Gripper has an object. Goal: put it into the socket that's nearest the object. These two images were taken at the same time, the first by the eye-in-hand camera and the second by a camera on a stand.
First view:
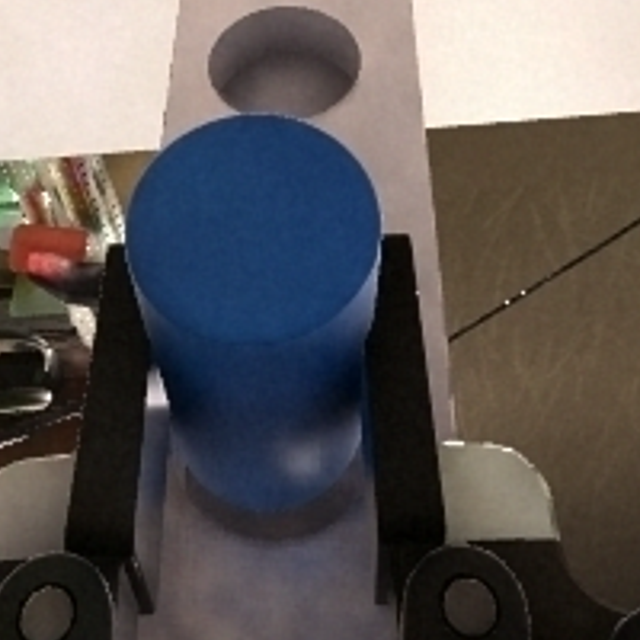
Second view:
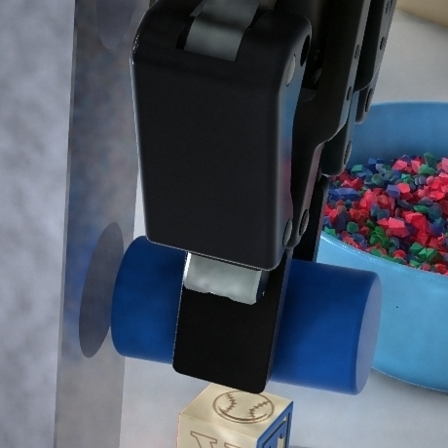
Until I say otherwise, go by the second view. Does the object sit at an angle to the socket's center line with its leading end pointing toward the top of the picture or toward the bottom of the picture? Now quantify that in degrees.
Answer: 1° down
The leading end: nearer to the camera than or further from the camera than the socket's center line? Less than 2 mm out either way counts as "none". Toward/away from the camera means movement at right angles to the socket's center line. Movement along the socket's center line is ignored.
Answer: none
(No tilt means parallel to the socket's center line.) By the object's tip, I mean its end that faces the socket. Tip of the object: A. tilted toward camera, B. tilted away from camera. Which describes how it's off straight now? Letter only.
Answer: B
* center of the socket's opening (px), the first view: (275, 429)
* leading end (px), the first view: (268, 410)
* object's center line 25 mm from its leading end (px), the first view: (263, 340)
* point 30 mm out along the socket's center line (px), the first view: (260, 338)
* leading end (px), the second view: (130, 295)
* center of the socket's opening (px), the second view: (102, 290)
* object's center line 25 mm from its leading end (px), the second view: (232, 311)
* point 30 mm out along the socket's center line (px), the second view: (225, 313)
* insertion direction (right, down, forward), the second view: [-0.98, -0.18, 0.11]
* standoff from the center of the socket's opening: 6.7 mm
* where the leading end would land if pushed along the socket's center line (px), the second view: (102, 289)
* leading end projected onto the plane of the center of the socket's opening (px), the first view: (271, 428)
